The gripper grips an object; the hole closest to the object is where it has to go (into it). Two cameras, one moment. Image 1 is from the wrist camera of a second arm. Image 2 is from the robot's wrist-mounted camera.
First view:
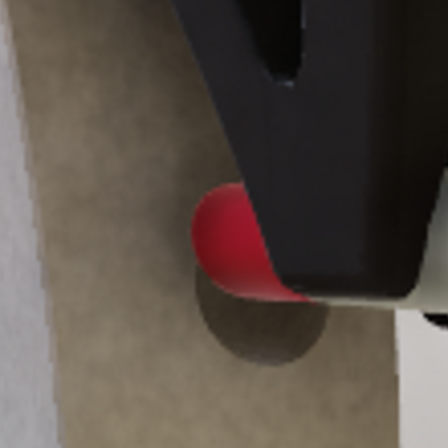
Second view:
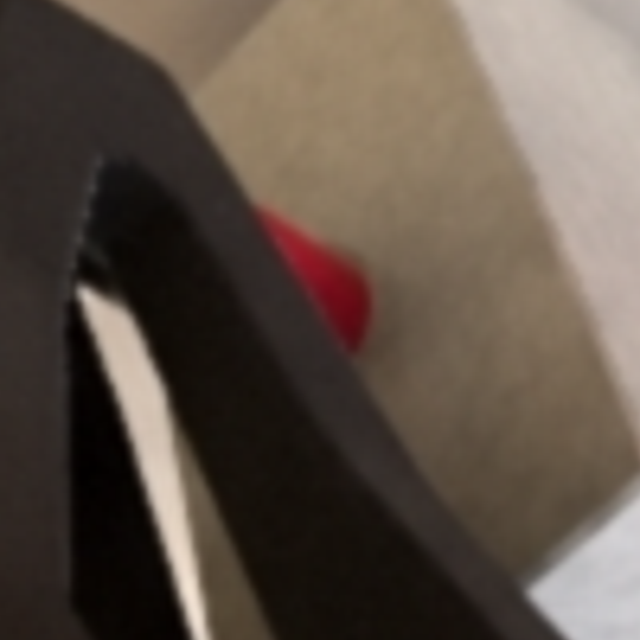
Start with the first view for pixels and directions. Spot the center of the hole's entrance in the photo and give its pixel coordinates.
[264, 290]
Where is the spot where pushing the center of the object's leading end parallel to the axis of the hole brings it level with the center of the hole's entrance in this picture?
[231, 240]
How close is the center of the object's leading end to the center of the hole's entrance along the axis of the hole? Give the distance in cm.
0.09 cm
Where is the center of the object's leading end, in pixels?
[236, 241]
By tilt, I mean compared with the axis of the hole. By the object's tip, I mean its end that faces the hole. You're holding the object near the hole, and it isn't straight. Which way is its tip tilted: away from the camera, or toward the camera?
away
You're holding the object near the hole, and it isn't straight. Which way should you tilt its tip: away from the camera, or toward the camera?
toward
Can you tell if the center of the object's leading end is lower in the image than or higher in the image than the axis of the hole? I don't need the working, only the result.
higher
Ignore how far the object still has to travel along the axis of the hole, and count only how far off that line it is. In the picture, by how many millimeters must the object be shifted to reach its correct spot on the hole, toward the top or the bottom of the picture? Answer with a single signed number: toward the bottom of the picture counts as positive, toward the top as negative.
+4.3 mm
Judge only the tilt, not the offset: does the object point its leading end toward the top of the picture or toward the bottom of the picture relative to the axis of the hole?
down
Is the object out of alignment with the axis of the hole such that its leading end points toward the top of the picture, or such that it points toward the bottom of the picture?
down
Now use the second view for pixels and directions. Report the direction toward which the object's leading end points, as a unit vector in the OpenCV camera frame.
[0.79, 0.46, 0.40]
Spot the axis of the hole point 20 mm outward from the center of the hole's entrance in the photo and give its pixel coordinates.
[79, 205]
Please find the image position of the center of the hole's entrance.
[301, 328]
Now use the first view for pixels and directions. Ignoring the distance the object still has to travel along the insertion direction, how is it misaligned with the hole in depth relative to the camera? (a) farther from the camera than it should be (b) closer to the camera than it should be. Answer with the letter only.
b
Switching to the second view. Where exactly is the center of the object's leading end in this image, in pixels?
[331, 339]
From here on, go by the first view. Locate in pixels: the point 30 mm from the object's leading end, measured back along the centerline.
[428, 241]
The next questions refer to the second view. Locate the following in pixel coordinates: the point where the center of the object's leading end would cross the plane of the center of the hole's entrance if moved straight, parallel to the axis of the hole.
[341, 344]
